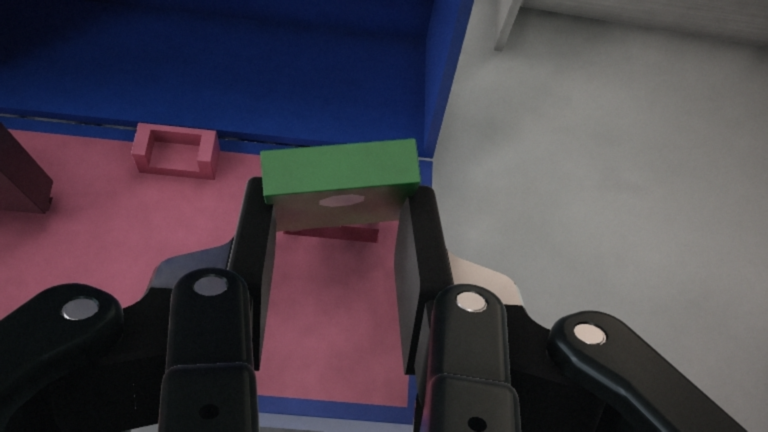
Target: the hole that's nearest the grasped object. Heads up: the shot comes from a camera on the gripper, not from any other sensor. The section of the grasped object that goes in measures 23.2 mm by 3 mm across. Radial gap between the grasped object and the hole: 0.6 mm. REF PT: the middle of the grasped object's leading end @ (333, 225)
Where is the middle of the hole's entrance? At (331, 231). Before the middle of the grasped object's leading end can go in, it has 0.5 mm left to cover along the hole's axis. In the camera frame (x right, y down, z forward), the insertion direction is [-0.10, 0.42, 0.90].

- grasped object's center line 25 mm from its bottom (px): (336, 202)
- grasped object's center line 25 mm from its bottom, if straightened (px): (338, 180)
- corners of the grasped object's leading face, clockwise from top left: (291, 225), (374, 217), (375, 224), (292, 232)

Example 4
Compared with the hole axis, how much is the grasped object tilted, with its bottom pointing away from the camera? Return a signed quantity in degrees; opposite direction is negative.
12
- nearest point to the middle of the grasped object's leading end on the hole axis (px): (331, 230)

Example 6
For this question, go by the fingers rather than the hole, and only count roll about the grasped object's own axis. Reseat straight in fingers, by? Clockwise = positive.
+9°

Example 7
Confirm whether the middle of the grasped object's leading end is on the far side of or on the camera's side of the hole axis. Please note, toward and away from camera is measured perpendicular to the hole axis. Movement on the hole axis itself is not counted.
far side

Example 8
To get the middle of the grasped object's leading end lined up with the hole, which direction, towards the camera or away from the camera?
towards
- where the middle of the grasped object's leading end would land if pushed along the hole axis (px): (333, 226)

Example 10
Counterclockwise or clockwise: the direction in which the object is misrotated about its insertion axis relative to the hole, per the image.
counterclockwise
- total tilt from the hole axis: 12°
